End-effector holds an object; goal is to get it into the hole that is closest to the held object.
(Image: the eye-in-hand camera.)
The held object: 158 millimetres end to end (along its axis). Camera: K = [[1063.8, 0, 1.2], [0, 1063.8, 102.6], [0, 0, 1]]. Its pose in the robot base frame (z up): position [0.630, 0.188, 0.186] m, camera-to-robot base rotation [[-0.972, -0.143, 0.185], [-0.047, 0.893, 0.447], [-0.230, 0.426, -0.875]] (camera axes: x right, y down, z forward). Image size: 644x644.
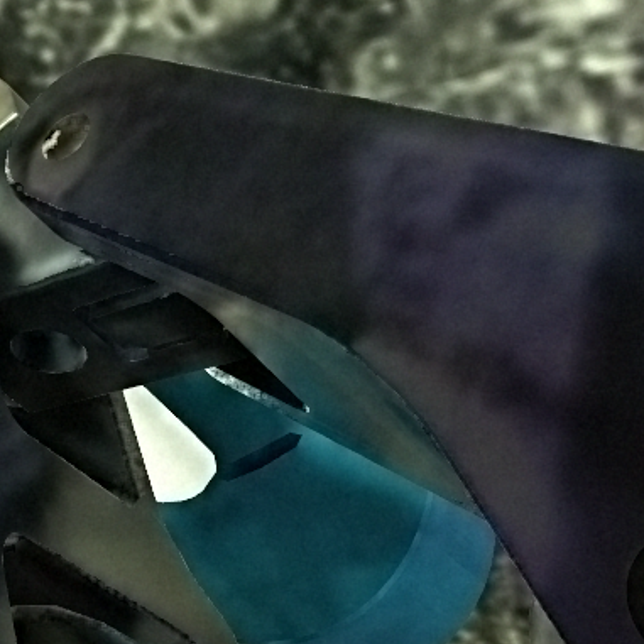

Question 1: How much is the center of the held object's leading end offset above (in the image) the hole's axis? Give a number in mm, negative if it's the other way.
-8.9
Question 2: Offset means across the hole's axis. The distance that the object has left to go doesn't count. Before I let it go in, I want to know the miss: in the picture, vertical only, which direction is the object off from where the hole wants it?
Down
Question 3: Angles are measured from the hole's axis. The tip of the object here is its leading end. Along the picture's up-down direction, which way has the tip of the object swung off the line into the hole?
Downward
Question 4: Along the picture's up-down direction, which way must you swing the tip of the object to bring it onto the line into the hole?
Upward
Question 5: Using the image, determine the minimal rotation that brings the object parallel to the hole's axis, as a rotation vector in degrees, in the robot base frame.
[-10, -10, -3]
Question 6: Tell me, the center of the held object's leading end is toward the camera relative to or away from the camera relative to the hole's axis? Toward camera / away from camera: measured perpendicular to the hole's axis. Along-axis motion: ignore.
Away
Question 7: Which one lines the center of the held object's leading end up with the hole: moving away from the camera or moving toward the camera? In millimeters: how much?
Toward, 2.8 mm
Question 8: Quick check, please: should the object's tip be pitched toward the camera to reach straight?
No
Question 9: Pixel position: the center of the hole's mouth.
(259, 458)
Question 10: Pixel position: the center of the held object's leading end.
(193, 492)
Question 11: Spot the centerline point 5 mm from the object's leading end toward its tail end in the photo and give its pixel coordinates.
(172, 473)
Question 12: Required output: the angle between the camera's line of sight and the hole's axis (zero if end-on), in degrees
30 degrees
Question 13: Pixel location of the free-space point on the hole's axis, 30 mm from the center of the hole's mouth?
(153, 382)
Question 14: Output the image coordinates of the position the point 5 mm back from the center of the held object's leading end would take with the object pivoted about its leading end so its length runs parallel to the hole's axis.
(175, 481)
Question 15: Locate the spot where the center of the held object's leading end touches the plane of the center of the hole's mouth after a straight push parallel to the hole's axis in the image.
(212, 504)
